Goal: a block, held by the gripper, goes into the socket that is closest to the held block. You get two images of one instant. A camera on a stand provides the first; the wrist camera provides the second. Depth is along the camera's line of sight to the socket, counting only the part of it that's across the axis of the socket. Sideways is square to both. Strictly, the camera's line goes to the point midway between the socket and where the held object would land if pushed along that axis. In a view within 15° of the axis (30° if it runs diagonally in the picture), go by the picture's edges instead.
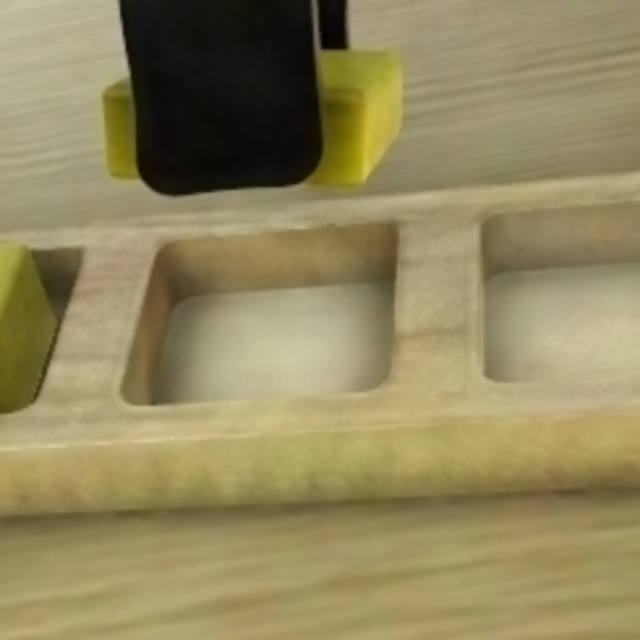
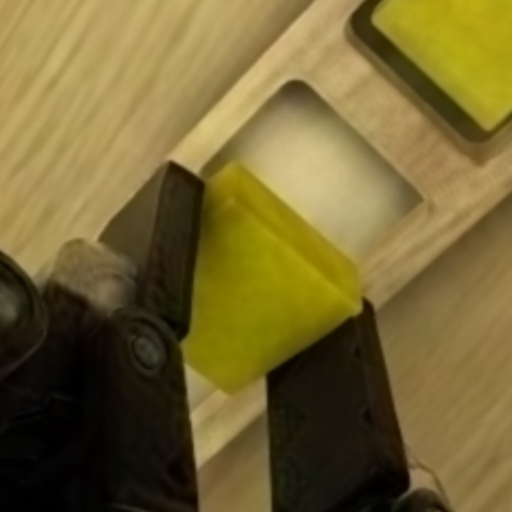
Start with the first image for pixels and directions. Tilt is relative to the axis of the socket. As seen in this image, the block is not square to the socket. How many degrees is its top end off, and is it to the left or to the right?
10 degrees, to the right

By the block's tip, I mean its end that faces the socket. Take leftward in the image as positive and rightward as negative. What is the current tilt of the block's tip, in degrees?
10°

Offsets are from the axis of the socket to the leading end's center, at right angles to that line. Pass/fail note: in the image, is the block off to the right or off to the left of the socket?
Off to the right

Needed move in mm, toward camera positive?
-6.0 mm

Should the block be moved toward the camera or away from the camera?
away from the camera

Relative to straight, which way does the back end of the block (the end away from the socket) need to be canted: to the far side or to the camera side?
Camera side

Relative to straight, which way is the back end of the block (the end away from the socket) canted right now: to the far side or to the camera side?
Far side
